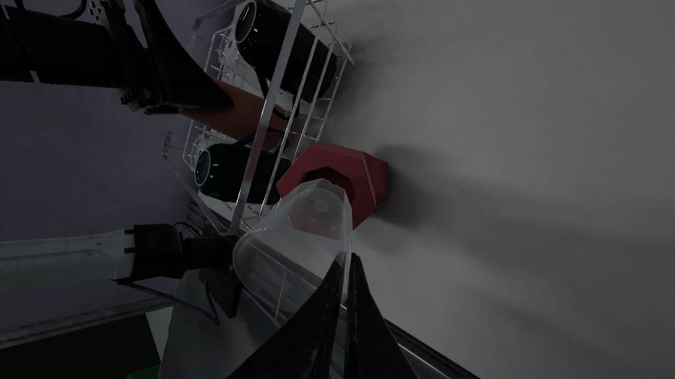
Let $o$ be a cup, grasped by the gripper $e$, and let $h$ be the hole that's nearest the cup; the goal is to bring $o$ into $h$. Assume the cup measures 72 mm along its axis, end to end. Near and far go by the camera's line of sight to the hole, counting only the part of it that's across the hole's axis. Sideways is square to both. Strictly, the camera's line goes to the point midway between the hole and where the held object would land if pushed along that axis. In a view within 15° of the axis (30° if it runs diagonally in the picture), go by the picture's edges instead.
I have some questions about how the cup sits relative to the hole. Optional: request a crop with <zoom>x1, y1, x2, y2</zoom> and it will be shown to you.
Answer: <zoom>230, 110, 430, 310</zoom>
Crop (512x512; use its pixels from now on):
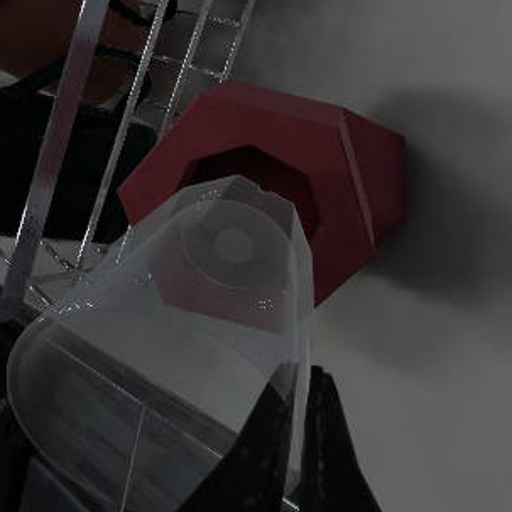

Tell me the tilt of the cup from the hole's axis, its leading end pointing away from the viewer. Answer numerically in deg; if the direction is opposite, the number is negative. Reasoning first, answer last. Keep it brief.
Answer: If it were straight, the cup would be seen about 26° from end-on
It's seen about 36° from end-on
Its rear end leans 36 - 26 = 10° away from the viewer, so its leading end points toward the viewer
So: -10
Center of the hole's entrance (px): (244, 223)
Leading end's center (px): (236, 241)
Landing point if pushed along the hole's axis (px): (245, 224)
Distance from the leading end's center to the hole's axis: 0.6 mm
